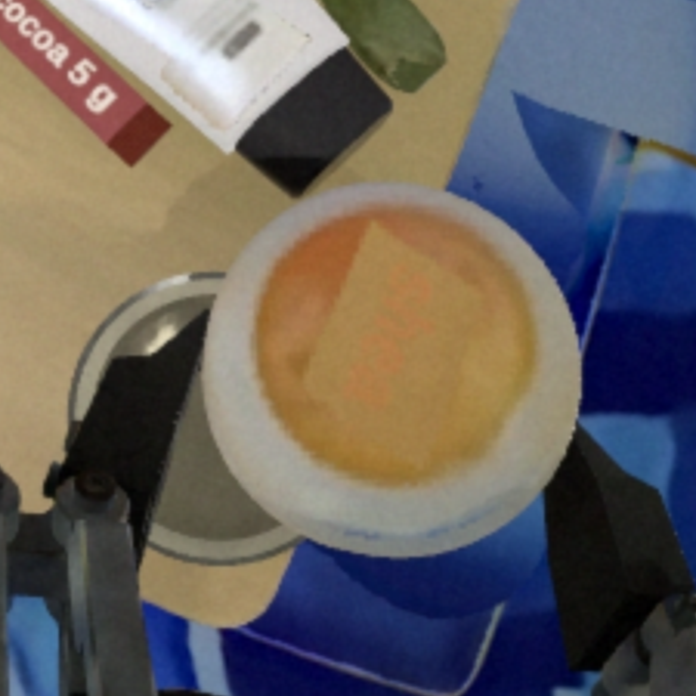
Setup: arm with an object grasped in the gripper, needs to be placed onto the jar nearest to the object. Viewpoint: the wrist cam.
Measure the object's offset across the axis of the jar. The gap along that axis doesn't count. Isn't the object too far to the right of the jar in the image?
Yes
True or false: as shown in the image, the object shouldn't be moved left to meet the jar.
False
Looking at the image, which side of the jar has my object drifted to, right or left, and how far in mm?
Right, 31.5 mm
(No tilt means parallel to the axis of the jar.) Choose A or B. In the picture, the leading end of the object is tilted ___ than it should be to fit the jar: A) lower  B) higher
A
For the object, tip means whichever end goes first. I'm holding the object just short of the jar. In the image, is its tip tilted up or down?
Down
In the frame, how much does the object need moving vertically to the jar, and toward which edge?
9.4 mm, toward the bottom edge
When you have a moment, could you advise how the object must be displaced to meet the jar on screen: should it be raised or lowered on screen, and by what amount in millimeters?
Lowered, 9.4 mm
